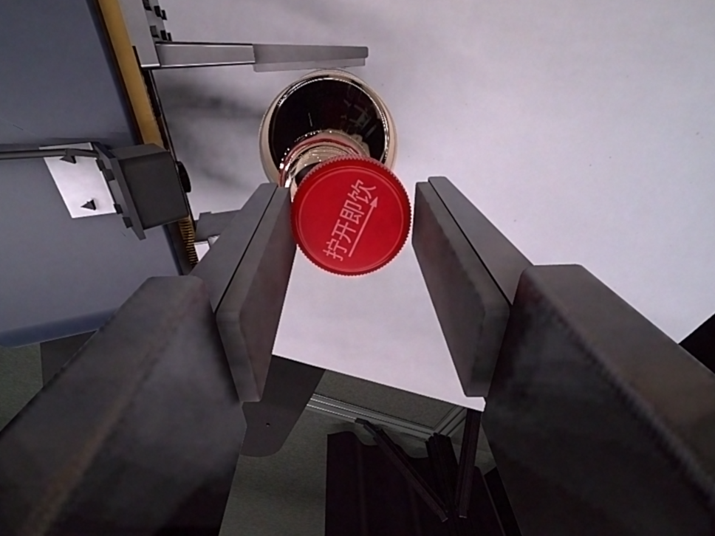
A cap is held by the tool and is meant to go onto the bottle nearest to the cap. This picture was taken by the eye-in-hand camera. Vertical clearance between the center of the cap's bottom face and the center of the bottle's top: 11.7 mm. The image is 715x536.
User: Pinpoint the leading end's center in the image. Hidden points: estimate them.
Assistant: [350, 210]
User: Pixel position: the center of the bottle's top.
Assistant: [324, 197]
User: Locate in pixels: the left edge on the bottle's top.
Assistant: [282, 197]
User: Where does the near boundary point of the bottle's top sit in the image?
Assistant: [323, 155]
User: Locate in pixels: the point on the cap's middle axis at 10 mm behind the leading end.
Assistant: [350, 219]
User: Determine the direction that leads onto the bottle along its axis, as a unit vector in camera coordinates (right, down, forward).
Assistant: [-0.01, -0.50, 0.87]
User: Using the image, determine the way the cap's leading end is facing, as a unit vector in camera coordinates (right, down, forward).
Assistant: [0.01, -0.34, 0.94]
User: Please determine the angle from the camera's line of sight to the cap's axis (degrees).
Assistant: 13
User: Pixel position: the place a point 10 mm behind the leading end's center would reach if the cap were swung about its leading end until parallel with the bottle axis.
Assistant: [351, 226]
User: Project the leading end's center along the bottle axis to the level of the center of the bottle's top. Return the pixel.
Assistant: [348, 195]
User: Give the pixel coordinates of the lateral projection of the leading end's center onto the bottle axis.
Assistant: [323, 213]
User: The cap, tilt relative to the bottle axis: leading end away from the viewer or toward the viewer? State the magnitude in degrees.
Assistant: 10° away
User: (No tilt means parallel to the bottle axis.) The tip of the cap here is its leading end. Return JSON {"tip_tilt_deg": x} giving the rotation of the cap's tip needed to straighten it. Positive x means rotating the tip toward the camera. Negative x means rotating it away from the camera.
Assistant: {"tip_tilt_deg": 10}
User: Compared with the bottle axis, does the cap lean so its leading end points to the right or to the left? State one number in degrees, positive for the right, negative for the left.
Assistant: +1
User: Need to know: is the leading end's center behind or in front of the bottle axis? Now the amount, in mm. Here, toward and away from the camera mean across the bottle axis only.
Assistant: 0.8 mm in front
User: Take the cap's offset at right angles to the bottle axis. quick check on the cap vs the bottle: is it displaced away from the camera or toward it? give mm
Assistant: toward the camera, 0.8 mm
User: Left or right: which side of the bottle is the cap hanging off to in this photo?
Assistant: right
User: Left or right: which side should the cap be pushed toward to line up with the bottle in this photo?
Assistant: left
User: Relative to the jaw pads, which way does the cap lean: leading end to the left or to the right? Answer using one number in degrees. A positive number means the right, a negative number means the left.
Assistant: 0
